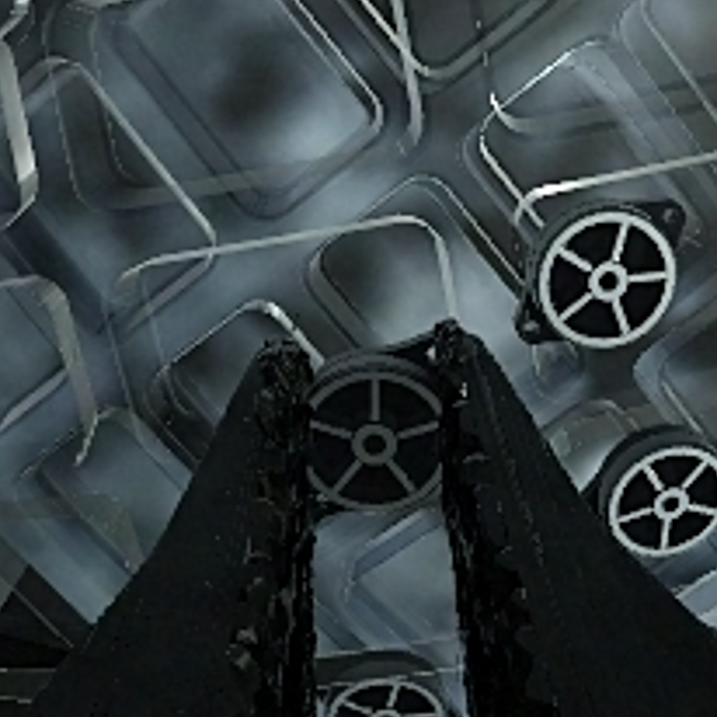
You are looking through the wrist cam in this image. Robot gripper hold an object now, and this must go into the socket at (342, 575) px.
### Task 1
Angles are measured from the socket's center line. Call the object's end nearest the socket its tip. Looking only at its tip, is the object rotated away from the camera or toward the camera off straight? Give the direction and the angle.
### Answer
Away from the camera, 3.6°
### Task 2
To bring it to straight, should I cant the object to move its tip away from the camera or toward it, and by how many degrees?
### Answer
Tip toward the camera, 3.6°
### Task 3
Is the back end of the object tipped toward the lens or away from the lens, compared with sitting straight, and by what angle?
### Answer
Toward the lens, 3.6°
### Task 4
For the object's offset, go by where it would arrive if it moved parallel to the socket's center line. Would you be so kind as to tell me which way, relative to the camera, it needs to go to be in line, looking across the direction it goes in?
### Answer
Away from the camera
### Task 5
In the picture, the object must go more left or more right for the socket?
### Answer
More left
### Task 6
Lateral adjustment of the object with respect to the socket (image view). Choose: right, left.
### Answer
Left
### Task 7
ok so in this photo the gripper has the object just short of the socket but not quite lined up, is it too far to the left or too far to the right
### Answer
too far to the right
